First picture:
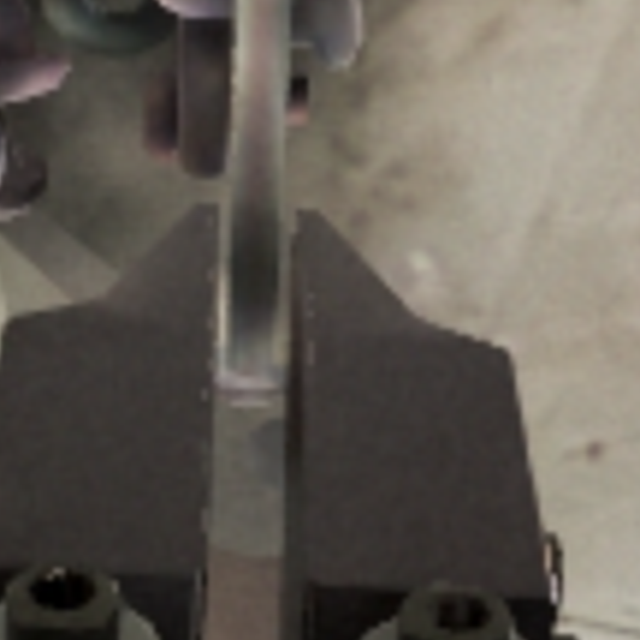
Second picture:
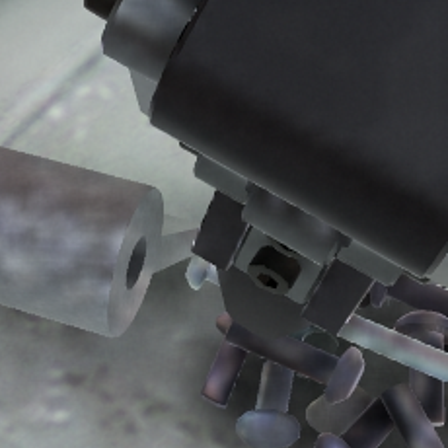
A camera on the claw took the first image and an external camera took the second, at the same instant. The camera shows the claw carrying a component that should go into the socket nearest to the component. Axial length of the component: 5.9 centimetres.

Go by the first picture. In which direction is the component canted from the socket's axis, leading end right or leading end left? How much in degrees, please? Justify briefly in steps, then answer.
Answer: Leading end at (247, 390)
30 mm back along its center line: (259, 62)
If it were straight, that would be at (201, 71)
The difference has a component of 58.5 px right
At about 14.65 px/mm, that's 58.5 / 14.65 = 4.0 mm
Its tail end leans asin(4.0 / 30) = 8° that way, so its leading end points left
=> left, 8°
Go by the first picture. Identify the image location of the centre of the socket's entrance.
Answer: (291, 452)
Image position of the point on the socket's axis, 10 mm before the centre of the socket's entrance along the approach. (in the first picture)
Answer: (279, 359)
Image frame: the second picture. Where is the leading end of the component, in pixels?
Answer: (191, 259)
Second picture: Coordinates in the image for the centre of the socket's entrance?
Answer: (136, 263)
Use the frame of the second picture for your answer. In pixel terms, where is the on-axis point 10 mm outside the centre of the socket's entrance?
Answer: (203, 281)
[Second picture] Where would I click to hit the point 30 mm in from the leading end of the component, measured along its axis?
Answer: (394, 345)
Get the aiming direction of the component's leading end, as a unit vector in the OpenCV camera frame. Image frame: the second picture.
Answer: [-0.82, -0.38, 0.43]
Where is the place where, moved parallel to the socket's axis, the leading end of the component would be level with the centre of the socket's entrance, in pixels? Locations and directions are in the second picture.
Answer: (143, 246)
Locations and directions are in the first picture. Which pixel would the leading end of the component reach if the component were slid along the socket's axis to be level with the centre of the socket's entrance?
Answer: (256, 456)
